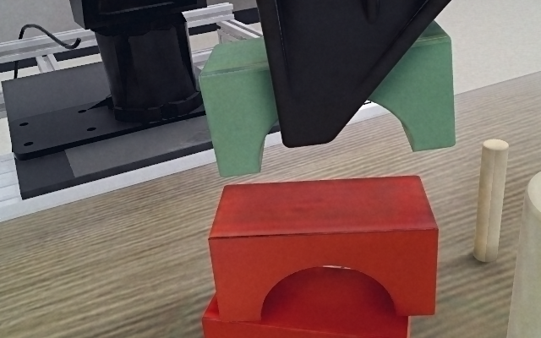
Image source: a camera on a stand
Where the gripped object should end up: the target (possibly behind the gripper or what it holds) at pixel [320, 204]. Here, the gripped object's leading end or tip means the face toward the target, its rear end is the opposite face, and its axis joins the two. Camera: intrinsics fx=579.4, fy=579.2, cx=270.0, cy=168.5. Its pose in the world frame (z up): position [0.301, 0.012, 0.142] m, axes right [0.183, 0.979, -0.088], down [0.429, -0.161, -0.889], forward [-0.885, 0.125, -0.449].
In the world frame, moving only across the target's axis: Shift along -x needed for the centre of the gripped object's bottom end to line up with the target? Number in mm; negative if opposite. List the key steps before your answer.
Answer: Move right ≈ -4.3 mm, along [0.25, 0.97, 0.00]
Move to the far side ≈ -7.5 mm, along [-0.97, 0.25, 0.00]
x: -4.3 × 0.25 + -7.5 × -0.97 = 6.2 mm
Answer: -6.2
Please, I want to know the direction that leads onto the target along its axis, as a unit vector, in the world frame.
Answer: [0.00, 0.00, -1.00]
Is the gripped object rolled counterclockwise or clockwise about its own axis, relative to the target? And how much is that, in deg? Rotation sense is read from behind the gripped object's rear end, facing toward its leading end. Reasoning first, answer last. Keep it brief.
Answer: Across its leading end, its midline runs from (226, 155) to (443, 124)
Matched to the target, that would run from (226, 154) to (443, 125)
So it's rolled about 0°
Answer: 0°
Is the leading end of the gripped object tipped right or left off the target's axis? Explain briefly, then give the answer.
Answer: Leading end at (332, 140)
10 mm back along its center line: (327, 106)
If it were straight, that would be at (331, 106)
The difference has a component of 3.2 px left
At about 3.71 px/mm, that's 3.2 / 3.71 = 0.9 mm
Its rear end leans asin(0.9 / 10) = 5° that way, so its leading end points right
Answer: right
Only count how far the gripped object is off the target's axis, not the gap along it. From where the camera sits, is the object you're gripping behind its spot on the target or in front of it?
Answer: Behind
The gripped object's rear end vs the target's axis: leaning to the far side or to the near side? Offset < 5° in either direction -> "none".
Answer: none
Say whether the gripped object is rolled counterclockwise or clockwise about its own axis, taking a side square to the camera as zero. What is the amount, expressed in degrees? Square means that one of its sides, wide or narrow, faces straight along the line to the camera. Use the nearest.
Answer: 0°
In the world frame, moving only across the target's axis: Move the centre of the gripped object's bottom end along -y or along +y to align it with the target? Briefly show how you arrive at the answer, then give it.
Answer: Move right ≈ -4.3 mm, along [0.25, 0.97, 0.00]
Move to the far side ≈ -7.5 mm, along [-0.97, 0.25, 0.00]
y: -4.3 × 0.97 + -7.5 × 0.25 = -6.0 mm
Answer: -y
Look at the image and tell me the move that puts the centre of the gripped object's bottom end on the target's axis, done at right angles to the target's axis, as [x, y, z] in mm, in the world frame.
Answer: [6.2, -6.0, 0.0]
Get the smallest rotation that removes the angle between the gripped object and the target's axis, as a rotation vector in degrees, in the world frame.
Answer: [-5, 2, 0]
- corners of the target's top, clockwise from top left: (221, 184), (419, 173), (440, 228), (206, 239)
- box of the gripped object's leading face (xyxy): [219, 105, 456, 179]
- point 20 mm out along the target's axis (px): (316, 139)
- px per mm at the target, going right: 3.6
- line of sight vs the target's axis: 59°
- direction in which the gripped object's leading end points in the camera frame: [0.17, 0.88, 0.43]
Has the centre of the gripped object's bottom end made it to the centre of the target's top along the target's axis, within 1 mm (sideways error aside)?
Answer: no
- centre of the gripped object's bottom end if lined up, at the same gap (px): (317, 152)
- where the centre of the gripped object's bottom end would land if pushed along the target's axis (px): (334, 190)
